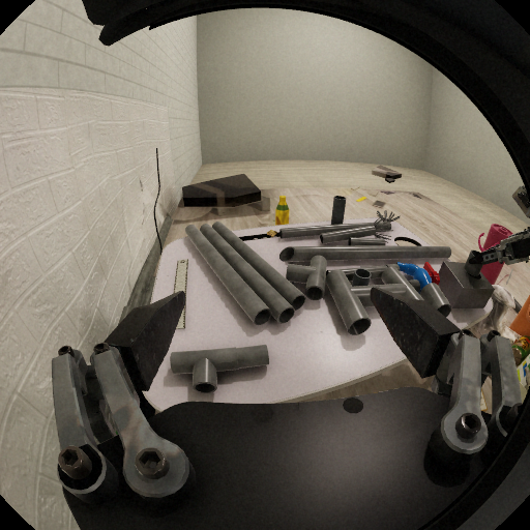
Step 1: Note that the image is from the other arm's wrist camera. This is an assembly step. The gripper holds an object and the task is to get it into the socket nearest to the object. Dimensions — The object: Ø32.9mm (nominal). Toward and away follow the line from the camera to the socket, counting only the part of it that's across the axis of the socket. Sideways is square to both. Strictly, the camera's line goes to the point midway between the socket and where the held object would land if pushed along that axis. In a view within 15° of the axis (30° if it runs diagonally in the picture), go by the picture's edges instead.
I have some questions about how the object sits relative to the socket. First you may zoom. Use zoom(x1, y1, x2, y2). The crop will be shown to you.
zoom(410, 220, 520, 330)
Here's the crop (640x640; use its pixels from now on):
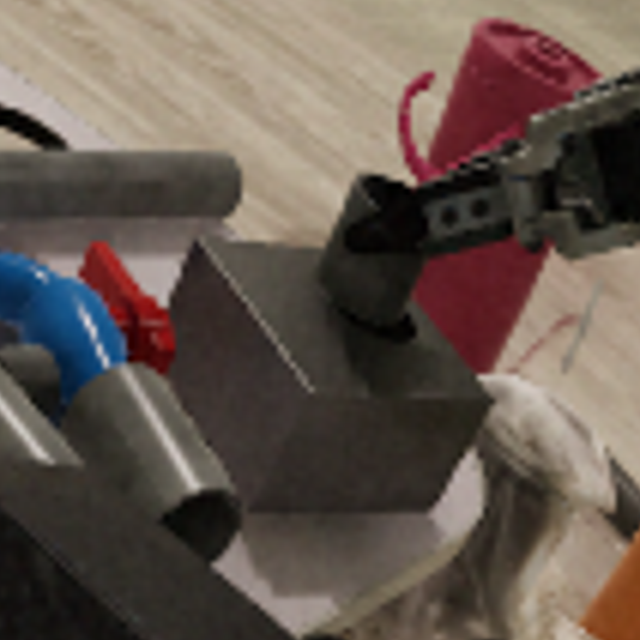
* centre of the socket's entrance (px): (373, 309)
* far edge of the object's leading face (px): (367, 273)
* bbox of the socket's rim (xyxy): [329, 278, 417, 342]
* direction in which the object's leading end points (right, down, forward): [0.02, 0.82, 0.57]
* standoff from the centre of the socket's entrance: 2.7 mm
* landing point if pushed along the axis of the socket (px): (355, 299)
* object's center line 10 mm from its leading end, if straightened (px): (371, 264)
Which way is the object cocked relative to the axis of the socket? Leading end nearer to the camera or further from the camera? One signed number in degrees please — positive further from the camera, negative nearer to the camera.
1
